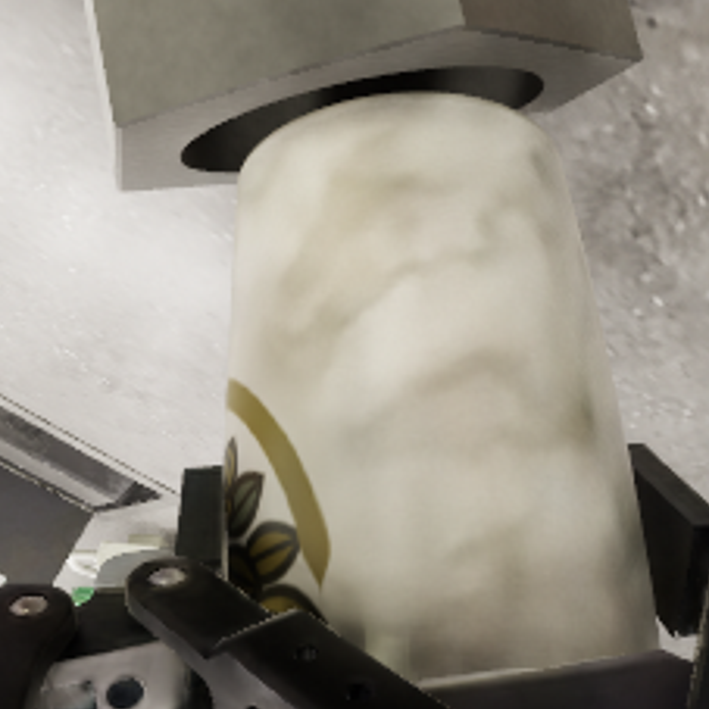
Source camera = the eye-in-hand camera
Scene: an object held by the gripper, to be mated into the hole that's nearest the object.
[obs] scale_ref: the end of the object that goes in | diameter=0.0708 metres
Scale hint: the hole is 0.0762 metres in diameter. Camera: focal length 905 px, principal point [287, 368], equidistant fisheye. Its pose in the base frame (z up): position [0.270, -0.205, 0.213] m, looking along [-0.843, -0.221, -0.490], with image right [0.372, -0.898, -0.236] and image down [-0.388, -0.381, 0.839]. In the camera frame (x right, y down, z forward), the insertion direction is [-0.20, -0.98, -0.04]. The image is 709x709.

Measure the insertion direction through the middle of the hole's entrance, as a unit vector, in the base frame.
[0.34, 0.56, -0.75]
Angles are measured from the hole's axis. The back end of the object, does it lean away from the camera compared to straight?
No
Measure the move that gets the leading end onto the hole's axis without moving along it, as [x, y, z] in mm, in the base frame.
[-3.1, 3.7, 1.3]
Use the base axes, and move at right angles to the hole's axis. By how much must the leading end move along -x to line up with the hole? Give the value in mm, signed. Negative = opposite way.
3
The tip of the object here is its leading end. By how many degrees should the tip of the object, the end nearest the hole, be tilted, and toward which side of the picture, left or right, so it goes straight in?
6° to the left
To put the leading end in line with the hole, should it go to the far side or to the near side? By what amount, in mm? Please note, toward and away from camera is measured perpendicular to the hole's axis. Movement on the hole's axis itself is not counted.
Unclear from this view: probably between 3 mm to the near side and 10 mm to the far side. A closer look or another angle would help.
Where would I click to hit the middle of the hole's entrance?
[363, 125]
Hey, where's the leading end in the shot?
[397, 170]
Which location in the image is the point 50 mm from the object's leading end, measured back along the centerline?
[420, 410]
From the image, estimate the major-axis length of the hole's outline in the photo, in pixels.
370 px
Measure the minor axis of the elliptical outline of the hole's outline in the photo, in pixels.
77 px
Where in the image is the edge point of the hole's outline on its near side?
[350, 81]
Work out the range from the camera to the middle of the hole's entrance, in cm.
18.9 cm
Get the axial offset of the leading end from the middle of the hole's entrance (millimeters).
11 mm
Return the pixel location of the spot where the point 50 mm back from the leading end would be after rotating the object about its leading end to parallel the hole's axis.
[446, 410]
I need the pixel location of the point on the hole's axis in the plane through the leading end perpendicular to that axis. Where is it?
[374, 175]
